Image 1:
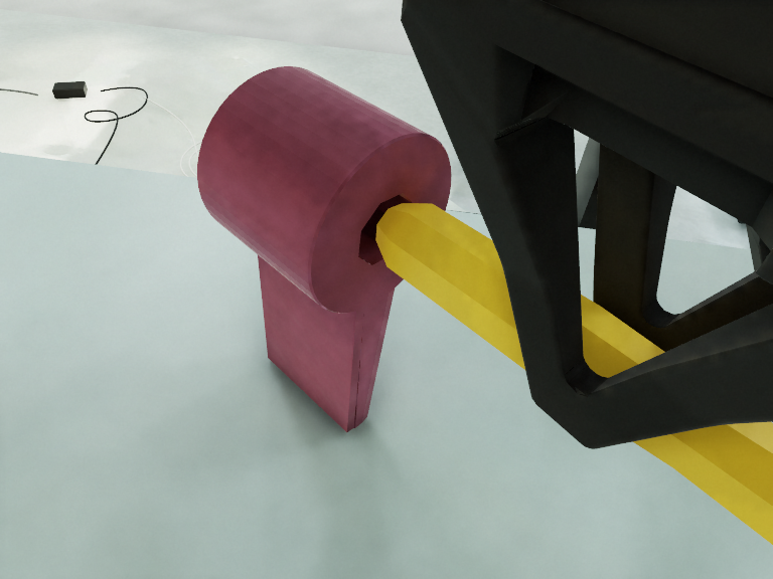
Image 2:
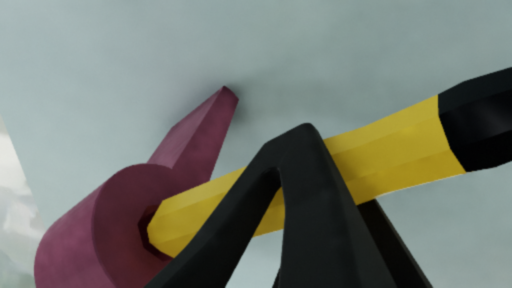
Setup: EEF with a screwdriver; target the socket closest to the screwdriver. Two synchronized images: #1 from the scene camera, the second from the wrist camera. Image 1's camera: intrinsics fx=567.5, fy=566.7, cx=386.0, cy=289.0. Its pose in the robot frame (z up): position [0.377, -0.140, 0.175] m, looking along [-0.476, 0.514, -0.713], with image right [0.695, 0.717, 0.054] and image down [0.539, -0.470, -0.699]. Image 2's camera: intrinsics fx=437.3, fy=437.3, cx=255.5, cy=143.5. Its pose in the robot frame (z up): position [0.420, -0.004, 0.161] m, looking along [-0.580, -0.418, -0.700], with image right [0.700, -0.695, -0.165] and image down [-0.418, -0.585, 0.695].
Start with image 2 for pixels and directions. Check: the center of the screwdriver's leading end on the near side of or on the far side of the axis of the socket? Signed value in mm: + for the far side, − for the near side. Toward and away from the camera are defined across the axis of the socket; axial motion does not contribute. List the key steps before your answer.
Image 2: leading end at (162, 232), socket at (164, 231)
Image 1: leading end at (393, 225), socket at (387, 230)
Let g be the gap along the axis, d the offset away from image 2's camera, and s the offset downward in image 2
s ≈ 0.0 mm
In image 2 it looks -0.9 mm out along the axis: 0.62 g + 0.79 d = -0.9
In image 1 it looks 0.7 mm out along the axis: 0.86 g + 0.12 d - 0.5 s = 0.7
Solving: g = 1.1 mm, d = -2.0 mm
So: -2.0
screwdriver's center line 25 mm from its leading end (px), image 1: (467, 275)
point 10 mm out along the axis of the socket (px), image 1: (416, 249)
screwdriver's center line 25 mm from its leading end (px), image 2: (213, 215)
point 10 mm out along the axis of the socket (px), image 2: (182, 221)
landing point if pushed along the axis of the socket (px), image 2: (160, 233)
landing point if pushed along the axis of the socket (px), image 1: (390, 223)
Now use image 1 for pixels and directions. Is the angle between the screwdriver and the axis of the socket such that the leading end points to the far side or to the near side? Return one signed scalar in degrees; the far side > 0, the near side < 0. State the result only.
7
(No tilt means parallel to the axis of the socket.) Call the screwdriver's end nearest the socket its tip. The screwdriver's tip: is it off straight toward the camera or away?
Away, by 7°.
